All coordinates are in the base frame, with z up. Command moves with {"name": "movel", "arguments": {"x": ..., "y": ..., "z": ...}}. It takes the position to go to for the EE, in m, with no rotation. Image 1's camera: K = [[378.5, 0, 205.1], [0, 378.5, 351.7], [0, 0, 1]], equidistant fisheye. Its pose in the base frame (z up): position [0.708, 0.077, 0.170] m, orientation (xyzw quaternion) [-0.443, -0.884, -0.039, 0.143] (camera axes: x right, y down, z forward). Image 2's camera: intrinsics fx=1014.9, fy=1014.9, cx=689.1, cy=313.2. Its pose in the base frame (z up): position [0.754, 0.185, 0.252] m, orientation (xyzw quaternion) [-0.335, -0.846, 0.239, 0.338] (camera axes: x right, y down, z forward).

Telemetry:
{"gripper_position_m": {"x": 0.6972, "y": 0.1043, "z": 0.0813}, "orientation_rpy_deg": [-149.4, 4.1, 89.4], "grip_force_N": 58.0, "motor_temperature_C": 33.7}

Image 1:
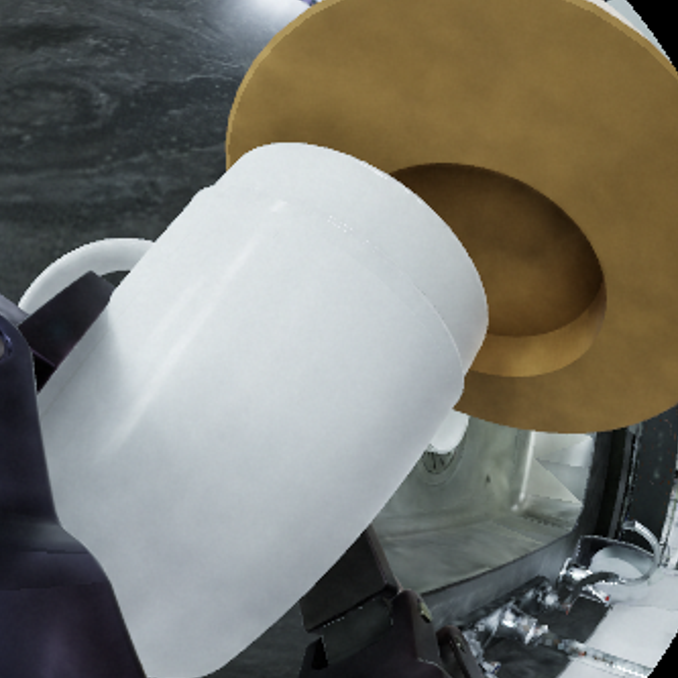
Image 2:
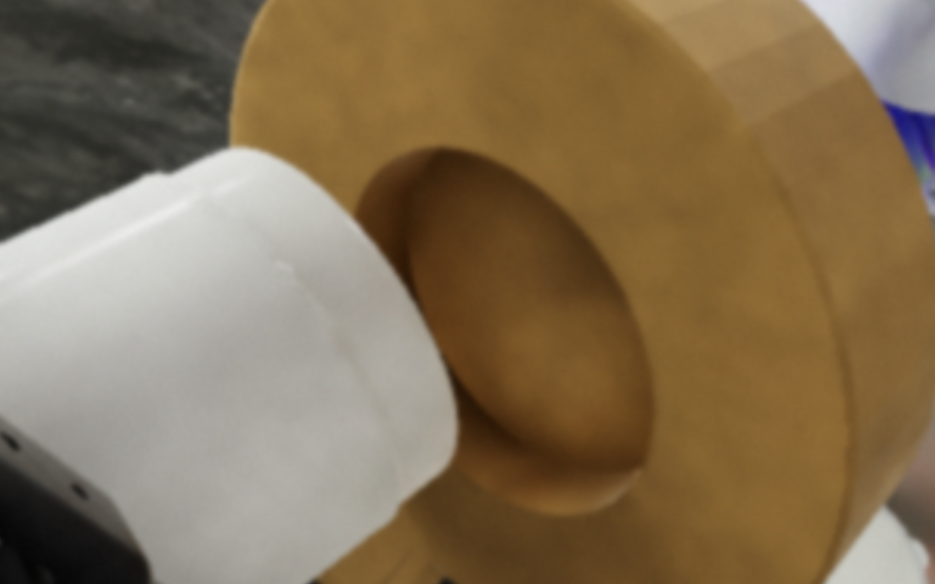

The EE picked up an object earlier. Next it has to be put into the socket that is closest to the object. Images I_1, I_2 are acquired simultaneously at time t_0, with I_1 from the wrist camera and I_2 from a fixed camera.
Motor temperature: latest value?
33.7 C
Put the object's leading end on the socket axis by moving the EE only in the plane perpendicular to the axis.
{"name": "movel", "arguments": {"x": 0.6972, "y": 0.1293, "z": 0.0940}}
